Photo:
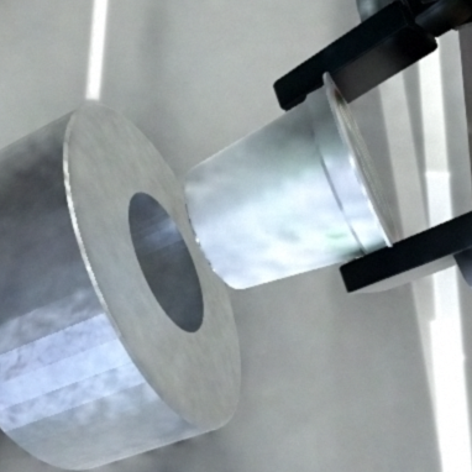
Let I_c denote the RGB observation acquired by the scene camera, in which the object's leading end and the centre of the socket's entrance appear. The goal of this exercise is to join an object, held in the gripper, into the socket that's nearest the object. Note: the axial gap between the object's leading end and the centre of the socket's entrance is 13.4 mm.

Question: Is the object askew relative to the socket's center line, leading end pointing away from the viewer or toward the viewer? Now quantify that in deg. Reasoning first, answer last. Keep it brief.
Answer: If it were straight, the object would be seen about 75° from end-on
It's seen about 71° from end-on
Its rear end leans 75 - 71 = 4° toward the viewer, so its leading end points away from the viewer
Final answer: away, 4 degrees

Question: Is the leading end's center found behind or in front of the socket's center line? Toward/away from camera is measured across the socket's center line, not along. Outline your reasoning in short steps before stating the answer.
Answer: Leading end at (212, 230), socket at (168, 261)
Gap along the axis ≈ 13.4 mm
Pushed straight in, it lands at (170, 248)
Its miss has a component of 6.8 px away from the viewer
Scale that way ≈ 1.18 px/mm
Offset = 6.8 / 1.18 = 5.8 mm
Final answer: behind

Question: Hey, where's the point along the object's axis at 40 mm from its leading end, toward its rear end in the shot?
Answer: (349, 172)

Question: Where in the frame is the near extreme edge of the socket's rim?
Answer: (142, 273)

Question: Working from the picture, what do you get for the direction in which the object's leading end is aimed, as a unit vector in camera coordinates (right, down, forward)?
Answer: [-0.86, 0.34, 0.38]

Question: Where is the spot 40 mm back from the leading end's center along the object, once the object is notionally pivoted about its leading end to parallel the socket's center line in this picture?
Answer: (350, 172)

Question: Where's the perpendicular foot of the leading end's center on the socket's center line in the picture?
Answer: (211, 243)
